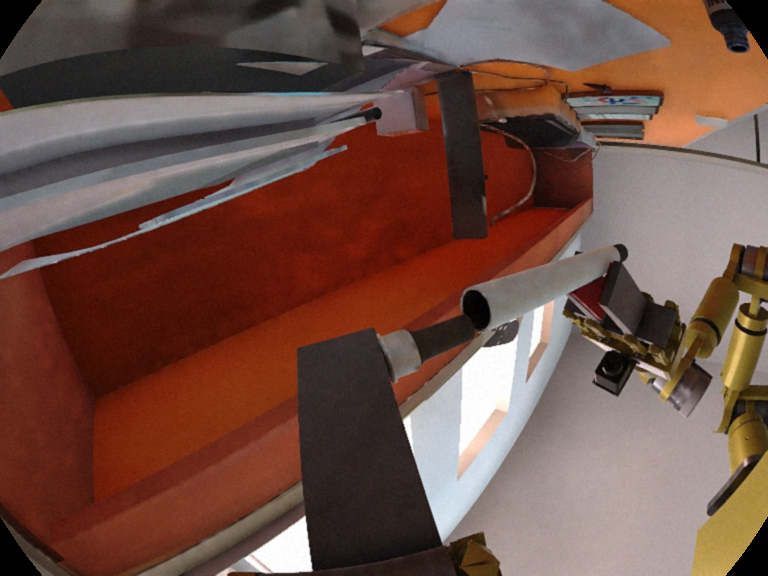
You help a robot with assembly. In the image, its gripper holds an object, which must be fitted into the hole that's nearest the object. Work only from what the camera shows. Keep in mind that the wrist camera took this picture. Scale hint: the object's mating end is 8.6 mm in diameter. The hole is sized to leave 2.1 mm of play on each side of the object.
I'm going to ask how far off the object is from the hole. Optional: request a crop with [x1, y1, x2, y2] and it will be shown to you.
[330, 240, 490, 400]
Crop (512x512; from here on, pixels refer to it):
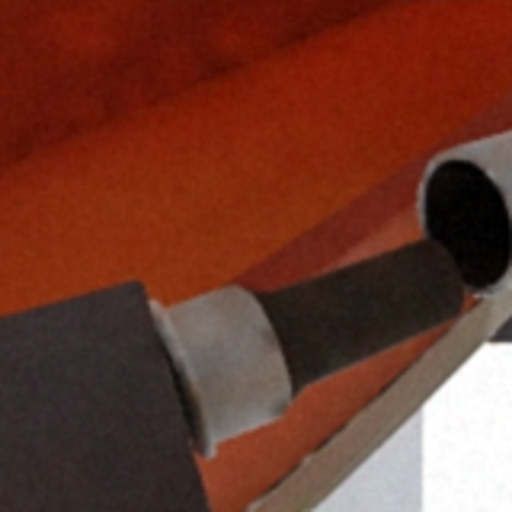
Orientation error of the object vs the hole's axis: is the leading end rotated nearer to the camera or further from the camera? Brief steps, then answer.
If it were straight, the object would be seen about 53° from end-on
It's seen about 67° from end-on
Its tail end leans 67 - 53 = 14° further from the camera, so its leading end points nearer to the camera
Answer: Nearer
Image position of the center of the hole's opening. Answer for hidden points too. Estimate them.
(465, 224)
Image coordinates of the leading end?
(444, 275)
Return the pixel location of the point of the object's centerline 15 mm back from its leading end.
(302, 333)
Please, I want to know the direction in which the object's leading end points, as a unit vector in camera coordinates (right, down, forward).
[0.93, -0.31, 0.19]
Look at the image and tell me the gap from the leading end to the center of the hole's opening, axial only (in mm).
4.8
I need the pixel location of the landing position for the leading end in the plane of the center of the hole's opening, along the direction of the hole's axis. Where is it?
(481, 261)
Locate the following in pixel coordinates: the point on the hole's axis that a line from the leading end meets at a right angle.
(429, 238)
